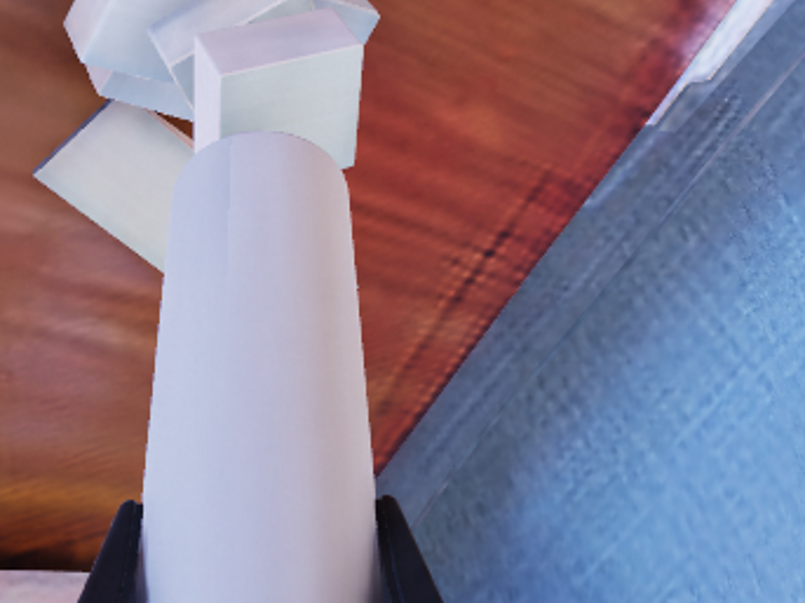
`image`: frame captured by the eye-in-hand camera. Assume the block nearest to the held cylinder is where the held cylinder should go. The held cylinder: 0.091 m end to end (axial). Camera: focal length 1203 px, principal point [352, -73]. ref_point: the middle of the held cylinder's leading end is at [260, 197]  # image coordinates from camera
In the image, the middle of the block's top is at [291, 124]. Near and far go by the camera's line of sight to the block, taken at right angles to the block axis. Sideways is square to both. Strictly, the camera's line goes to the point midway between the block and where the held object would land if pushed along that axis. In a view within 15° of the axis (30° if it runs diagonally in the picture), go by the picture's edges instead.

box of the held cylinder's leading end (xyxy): [172, 128, 347, 261]
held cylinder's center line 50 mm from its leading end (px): [265, 450]
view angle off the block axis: 44 degrees
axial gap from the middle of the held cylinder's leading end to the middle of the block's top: 19.5 mm
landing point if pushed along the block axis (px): [221, 130]
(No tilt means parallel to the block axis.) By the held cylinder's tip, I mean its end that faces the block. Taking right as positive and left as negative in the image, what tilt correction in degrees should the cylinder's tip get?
-19°
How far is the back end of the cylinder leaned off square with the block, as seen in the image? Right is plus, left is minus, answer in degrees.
-19°
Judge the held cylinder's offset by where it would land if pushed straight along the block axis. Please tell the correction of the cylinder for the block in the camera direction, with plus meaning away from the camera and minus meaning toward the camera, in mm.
+8.3 mm
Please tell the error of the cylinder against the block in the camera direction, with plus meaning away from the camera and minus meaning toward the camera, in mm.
-8.3 mm
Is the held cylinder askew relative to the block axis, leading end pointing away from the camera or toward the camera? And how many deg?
away, 9 degrees
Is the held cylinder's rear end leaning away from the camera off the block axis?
no
